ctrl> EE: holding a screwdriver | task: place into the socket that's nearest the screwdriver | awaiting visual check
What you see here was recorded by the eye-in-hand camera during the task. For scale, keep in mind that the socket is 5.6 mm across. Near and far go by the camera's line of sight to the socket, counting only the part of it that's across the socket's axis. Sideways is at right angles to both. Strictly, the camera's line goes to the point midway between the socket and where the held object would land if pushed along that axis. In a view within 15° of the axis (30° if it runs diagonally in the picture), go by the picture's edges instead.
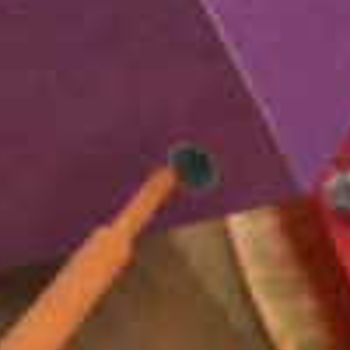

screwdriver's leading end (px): x=171, y=170
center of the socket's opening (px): x=192, y=168
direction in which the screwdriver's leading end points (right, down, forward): [0.46, -0.61, 0.64]
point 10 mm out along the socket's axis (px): x=153, y=220
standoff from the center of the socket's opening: 2.3 mm
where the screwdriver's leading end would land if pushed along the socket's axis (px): x=180, y=158

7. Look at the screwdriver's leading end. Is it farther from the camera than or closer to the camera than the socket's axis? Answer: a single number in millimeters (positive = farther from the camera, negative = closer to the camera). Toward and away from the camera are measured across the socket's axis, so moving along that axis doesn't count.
-0.1
